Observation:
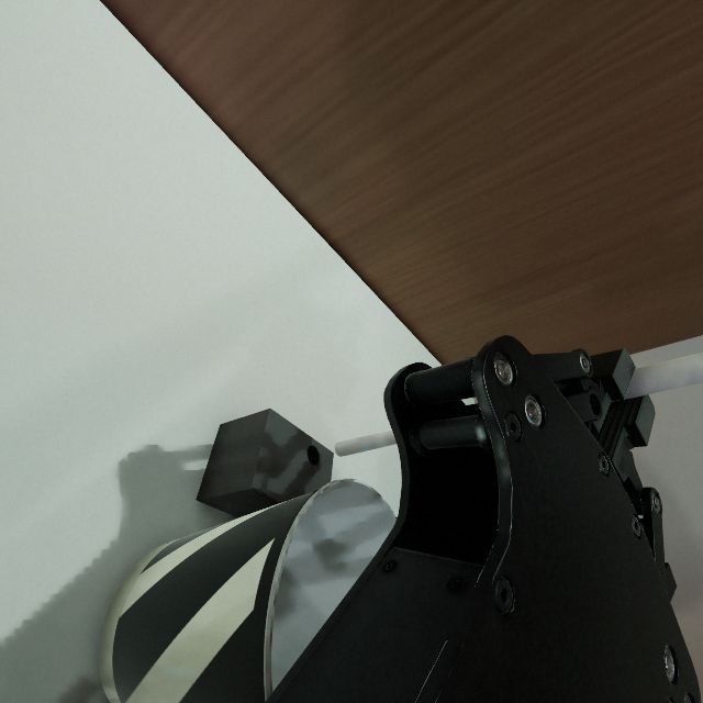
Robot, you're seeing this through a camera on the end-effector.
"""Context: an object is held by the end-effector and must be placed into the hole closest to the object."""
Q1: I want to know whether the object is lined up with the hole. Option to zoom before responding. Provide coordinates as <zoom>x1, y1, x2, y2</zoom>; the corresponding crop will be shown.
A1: <zoom>260, 390, 380, 510</zoom>
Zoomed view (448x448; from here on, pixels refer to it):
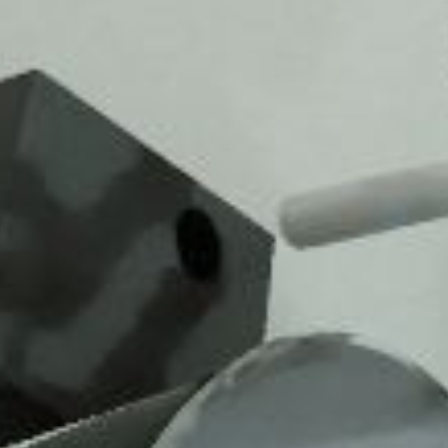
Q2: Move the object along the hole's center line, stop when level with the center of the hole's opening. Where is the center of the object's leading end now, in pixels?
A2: (176,250)
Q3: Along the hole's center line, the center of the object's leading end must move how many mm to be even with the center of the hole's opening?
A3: 21.4 mm
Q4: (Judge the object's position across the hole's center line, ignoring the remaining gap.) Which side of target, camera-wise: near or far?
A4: Near.
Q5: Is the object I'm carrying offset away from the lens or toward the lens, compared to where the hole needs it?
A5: It's offset toward the lens.
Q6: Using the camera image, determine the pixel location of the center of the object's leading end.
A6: (297,221)
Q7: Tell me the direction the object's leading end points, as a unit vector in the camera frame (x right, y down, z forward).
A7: [-0.68, 0.31, 0.66]
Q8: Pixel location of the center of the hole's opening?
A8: (198,244)
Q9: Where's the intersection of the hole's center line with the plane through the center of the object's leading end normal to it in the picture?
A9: (317,216)
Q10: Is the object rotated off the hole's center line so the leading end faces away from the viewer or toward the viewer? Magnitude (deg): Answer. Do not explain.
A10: away, 15°
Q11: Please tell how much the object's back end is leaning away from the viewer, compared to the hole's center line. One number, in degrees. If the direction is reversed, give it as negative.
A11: -15
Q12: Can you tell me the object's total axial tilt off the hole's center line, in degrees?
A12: 15°
